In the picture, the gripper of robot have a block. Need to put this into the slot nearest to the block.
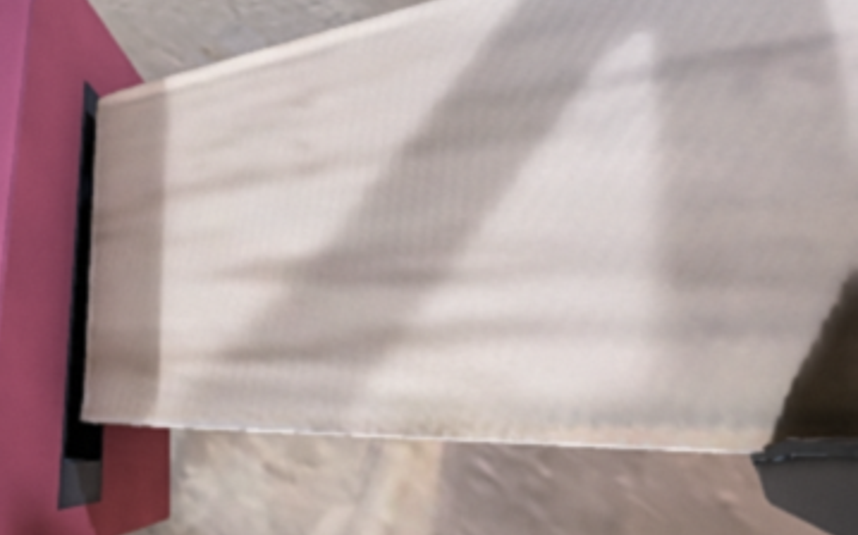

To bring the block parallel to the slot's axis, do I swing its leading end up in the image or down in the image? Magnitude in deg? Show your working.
Leading end at x=98, y=249
50 mm back along its center line: x=459, y=201
If it were straight, that would be at x=463, y=195
The difference has a component of 4.1 px down in the image
At about 8.19 px/mm, that's 4.1 / 8.19 = 0.5 mm
Its back end leans asin(0.5 / 50) = 1° that way, so its leading end points up in the image
Answer: down, 1°
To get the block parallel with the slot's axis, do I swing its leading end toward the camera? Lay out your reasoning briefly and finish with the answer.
Leading end at x=98, y=249
50 mm back along its center line: x=459, y=201
If it were straight, that would be at x=463, y=195
The difference has a component of 3.8 px away from the camera
At about 1.49 px/mm, that's 3.8 / 1.49 = 2.6 mm
Its back end leans asin(2.6 / 50) = 3° that way, so its leading end points toward the camera
Answer: no
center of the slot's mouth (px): x=92, y=274
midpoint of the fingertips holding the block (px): x=728, y=174
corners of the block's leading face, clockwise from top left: x=96, y=99, x=112, y=120, x=100, y=423, x=79, y=421
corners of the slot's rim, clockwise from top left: x=85, y=109, x=112, y=138, x=99, y=461, x=64, y=463
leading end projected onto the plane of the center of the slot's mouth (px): x=86, y=250
